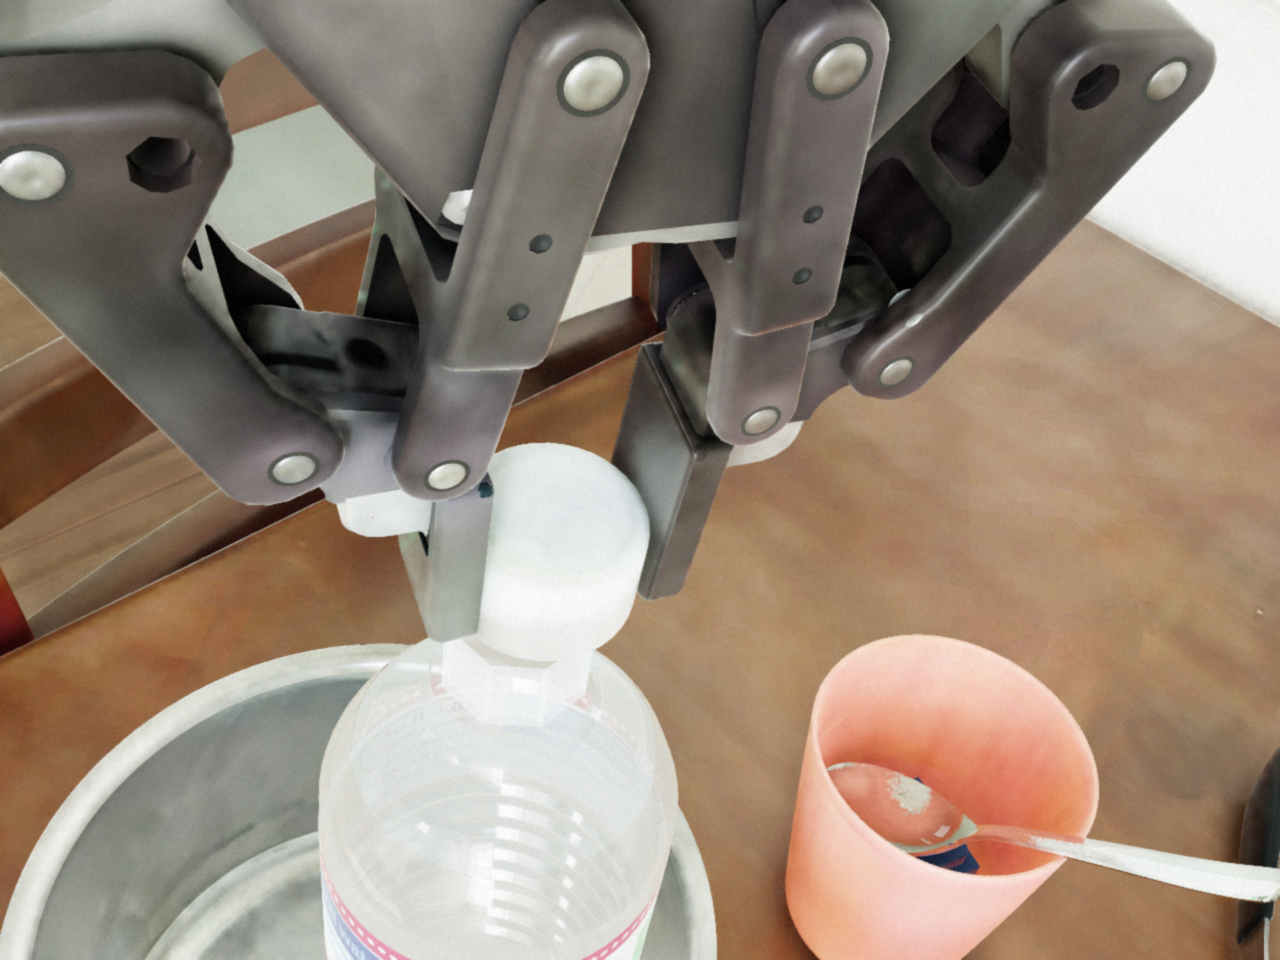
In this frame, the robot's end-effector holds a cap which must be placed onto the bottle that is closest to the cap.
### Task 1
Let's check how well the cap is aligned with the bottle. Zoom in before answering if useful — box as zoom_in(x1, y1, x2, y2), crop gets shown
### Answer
zoom_in(400, 450, 710, 760)
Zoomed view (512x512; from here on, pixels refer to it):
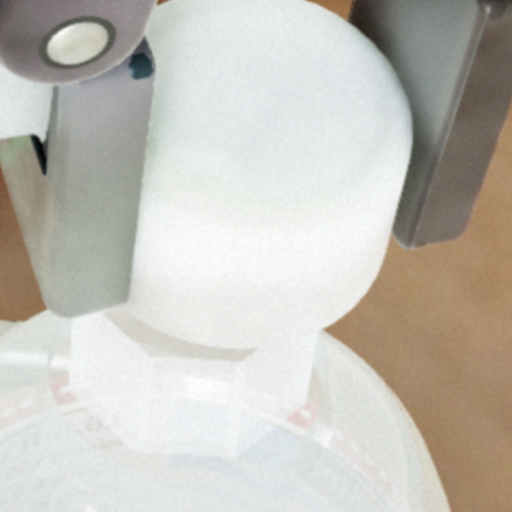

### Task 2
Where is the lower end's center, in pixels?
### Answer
(231, 214)

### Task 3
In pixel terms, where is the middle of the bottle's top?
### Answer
(199, 274)

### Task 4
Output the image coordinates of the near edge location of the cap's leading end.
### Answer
(215, 349)

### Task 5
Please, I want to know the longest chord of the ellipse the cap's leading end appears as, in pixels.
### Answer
317

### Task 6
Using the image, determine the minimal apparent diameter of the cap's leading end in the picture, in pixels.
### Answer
257

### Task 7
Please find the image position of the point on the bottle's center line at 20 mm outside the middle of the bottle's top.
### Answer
(215, 127)

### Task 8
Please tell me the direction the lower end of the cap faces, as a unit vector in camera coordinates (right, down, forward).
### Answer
[-0.17, 0.63, 0.75]

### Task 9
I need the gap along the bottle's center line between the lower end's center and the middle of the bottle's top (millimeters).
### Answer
4.6

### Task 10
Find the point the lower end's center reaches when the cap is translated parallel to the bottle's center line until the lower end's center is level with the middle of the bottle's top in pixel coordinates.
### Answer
(227, 246)

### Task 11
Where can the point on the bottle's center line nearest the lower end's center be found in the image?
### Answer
(202, 242)

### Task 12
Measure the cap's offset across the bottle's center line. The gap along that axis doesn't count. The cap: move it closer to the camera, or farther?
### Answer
Closer

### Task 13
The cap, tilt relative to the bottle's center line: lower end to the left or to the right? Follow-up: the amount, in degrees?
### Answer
2 deg left

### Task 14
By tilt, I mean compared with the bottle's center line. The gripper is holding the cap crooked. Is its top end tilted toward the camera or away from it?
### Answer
toward

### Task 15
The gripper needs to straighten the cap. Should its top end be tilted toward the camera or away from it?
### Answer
away

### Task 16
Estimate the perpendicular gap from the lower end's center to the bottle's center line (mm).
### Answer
4.5
